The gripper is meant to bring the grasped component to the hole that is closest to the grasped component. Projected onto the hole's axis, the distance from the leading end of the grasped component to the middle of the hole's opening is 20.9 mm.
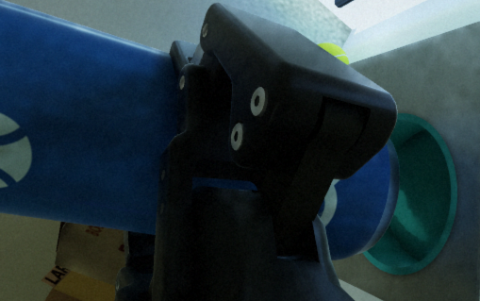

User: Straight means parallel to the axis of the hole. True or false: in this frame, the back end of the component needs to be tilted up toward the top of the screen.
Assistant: False

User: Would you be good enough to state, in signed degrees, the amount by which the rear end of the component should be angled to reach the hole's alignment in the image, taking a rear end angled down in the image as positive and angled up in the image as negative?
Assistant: +6.1°

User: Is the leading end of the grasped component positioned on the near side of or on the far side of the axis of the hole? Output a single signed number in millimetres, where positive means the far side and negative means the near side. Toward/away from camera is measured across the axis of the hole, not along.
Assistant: -0.9

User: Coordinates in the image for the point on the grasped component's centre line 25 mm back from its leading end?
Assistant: (319,179)

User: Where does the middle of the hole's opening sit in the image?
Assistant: (392,190)

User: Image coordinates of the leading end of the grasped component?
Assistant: (362,189)

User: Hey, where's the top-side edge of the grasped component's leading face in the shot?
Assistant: (371,129)

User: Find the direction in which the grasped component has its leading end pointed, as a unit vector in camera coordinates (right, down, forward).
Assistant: [0.89, 0.26, 0.37]

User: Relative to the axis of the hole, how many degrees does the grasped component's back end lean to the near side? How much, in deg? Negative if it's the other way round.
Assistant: -5.2

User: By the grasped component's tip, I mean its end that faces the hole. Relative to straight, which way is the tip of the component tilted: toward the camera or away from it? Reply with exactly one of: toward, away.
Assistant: toward

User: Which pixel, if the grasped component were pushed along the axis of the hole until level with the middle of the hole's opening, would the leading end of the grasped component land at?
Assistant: (393,192)

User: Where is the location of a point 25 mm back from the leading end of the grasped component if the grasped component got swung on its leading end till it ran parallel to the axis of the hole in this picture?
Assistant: (320,185)

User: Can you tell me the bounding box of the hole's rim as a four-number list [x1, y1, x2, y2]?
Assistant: [349, 120, 450, 267]
